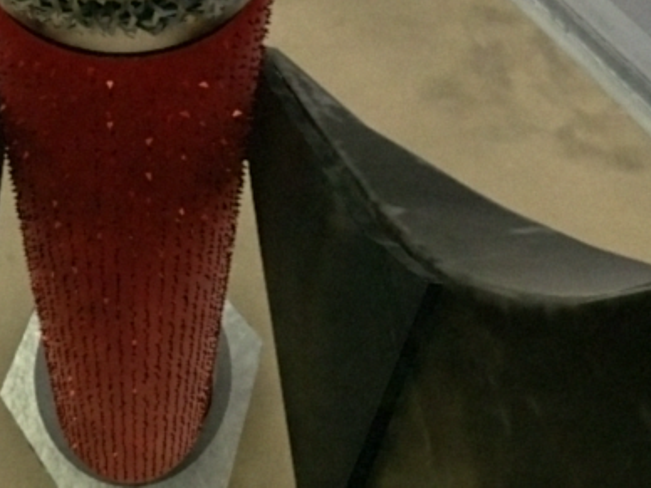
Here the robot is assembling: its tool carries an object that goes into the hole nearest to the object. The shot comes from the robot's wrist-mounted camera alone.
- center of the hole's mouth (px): x=133, y=367
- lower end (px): x=132, y=397
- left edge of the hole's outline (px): x=50, y=367
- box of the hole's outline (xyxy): [50, 279, 216, 466]

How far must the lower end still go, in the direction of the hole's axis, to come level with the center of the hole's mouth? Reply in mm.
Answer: Can't tell exactly when looking along the axis: roughly 0 to 14 mm. A look from the side would help.
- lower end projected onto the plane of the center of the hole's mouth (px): x=132, y=400
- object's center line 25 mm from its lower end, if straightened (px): x=130, y=378

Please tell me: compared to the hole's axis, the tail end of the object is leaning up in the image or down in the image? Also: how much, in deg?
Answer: 6° up

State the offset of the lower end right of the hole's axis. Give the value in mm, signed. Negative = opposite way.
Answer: -0.1

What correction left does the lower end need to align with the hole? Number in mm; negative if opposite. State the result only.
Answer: -0.1

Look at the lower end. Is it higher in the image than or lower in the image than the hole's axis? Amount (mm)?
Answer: 7.6 mm lower

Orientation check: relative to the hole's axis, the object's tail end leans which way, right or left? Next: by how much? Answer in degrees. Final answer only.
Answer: 0°
